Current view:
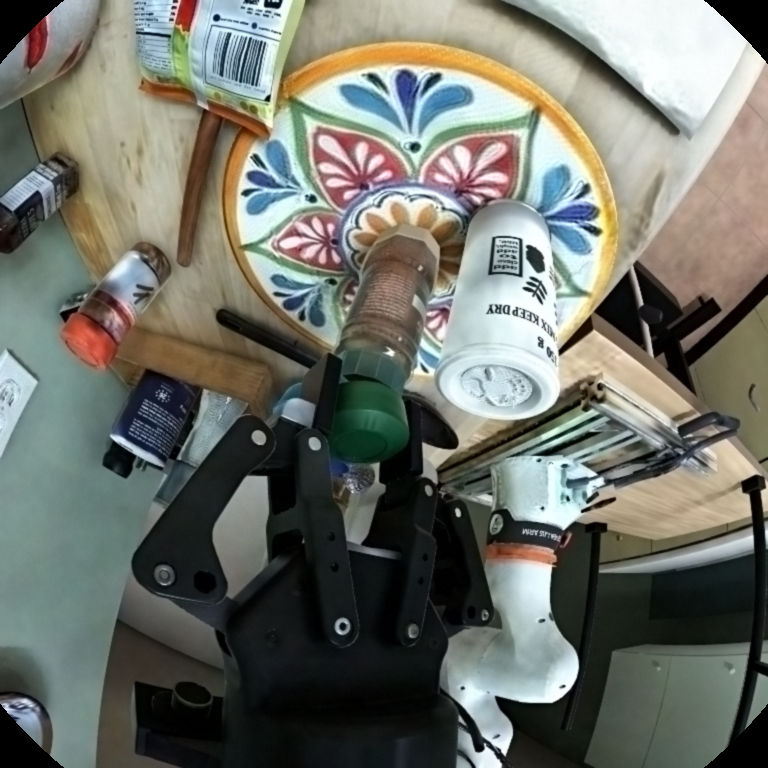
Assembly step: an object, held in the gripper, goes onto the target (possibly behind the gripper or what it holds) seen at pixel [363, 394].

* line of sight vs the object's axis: 51 degrees
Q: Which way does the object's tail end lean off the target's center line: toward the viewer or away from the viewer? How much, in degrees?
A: 15 degrees toward
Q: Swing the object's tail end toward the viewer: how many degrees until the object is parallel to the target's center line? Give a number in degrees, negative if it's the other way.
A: -15
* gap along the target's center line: 9.1 mm
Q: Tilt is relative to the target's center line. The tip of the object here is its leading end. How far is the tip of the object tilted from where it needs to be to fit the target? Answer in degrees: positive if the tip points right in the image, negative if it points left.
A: -13°
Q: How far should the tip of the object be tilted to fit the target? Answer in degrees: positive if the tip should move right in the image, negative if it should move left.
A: +13°
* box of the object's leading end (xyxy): [314, 380, 404, 437]
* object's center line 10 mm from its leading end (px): (359, 430)
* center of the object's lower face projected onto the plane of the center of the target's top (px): (364, 394)
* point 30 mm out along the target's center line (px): (346, 454)
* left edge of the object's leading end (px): (314, 406)
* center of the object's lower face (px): (359, 411)
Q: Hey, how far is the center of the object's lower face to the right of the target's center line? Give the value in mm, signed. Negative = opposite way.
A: 0.4
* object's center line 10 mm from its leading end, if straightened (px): (353, 432)
